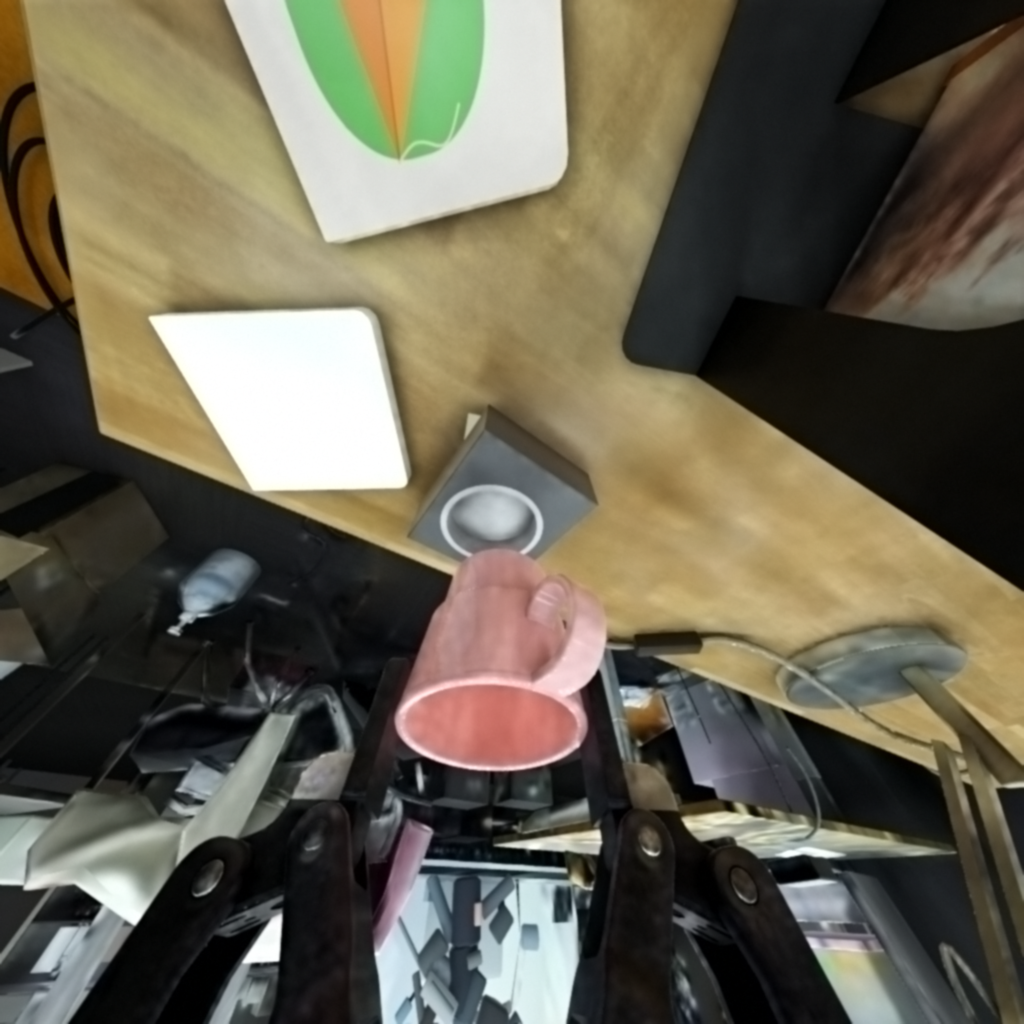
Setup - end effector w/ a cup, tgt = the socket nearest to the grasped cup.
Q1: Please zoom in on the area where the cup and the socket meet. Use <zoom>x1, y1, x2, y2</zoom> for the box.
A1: <zoom>250, 380, 710, 840</zoom>
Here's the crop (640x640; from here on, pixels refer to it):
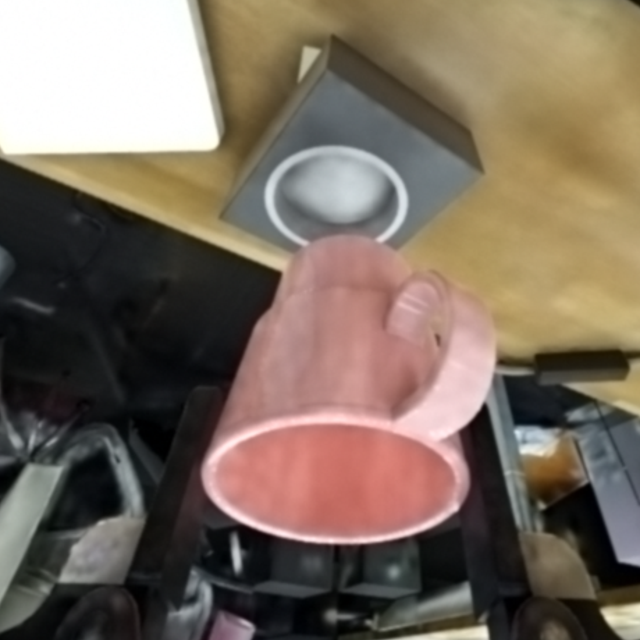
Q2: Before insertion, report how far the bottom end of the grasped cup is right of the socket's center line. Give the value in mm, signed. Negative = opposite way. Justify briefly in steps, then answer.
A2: Leading end at [348, 284], socket at [336, 204]
Gap along the axis ≈ 34.9 mm
Pushed straight in, it lands at [351, 217]
Its miss has a component of 15.9 px right
Scale that way ≈ 2.41 px/mm
Offset = 15.9 / 2.41 = 6.6 mm
Answer: +6.6
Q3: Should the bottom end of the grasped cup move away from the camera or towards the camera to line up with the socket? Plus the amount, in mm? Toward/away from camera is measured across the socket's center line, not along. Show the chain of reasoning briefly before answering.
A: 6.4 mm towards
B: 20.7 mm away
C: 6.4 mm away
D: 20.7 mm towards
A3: Leading end at [348, 284], socket at [336, 204]
Gap along the axis ≈ 34.9 mm
Pushed straight in, it lands at [351, 217]
Its miss has a component of 11.4 px away from the camera
Scale that way ≈ 1.77 px/mm
Offset = 11.4 / 1.77 = 6.4 mm
Answer: A
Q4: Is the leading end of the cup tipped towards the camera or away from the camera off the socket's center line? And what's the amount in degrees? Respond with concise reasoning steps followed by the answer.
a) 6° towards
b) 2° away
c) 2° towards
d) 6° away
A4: Leading end at [348, 284]
50 mm back along its center line: [339, 423]
If it were straight, that would be at [340, 433]
The difference has a component of 9.0 px towards the camera
At about 1.6 px/mm, that's 9.0 / 1.6 = 5.6 mm
Its rear end leans asin(5.6 / 50) = 6° that way, so its leading end points away from the camera
Answer: d
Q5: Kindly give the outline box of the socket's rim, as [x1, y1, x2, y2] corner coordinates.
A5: [273, 153, 398, 247]
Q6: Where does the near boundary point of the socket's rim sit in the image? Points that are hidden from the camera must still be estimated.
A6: [339, 153]
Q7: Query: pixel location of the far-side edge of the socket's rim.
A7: [334, 247]
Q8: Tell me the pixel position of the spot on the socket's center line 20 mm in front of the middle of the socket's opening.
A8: [333, 240]
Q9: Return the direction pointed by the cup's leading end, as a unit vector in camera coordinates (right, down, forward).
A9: [0.01, -0.54, 0.84]
